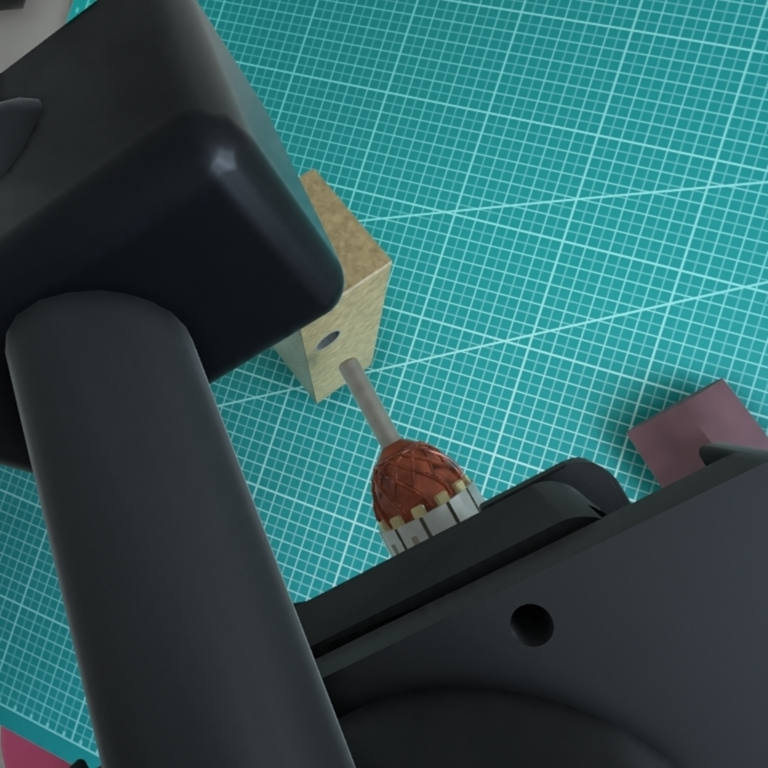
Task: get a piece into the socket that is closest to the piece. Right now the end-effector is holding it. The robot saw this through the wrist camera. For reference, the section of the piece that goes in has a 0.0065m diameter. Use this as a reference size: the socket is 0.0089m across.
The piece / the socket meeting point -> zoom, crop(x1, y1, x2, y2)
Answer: crop(290, 270, 470, 450)
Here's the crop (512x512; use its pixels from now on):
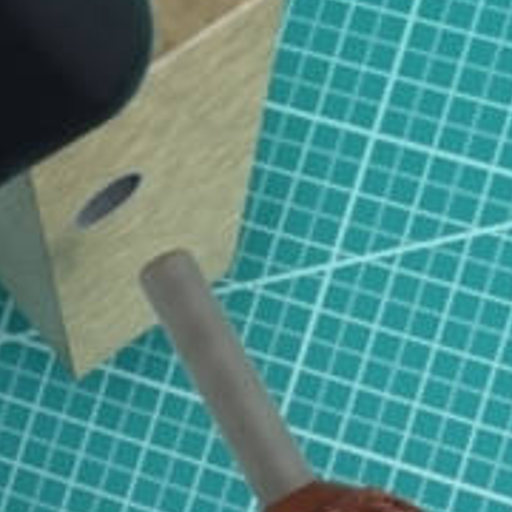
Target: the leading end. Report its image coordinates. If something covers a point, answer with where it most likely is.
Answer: (160, 260)
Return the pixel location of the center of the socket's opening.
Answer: (108, 199)
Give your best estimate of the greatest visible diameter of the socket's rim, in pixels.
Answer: 79 px
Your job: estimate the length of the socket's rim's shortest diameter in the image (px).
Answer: 24 px
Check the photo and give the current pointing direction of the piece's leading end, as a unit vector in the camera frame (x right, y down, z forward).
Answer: [-0.48, -0.87, 0.13]
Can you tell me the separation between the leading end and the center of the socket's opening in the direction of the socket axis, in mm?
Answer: 10 mm
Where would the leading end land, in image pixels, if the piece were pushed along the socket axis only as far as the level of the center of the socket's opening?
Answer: (105, 189)
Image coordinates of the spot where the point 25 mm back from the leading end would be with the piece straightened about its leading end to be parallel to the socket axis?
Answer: (305, 443)
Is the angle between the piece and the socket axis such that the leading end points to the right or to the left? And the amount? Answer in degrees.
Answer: right, 9 degrees
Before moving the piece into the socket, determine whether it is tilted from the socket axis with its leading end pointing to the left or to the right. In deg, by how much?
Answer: right, 9 degrees
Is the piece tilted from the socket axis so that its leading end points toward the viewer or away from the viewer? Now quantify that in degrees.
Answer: toward, 2 degrees
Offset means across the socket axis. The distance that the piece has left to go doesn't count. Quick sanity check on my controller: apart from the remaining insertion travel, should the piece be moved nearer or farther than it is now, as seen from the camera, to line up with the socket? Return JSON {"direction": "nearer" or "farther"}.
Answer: {"direction": "farther"}
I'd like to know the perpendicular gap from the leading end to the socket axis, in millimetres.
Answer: 4 mm
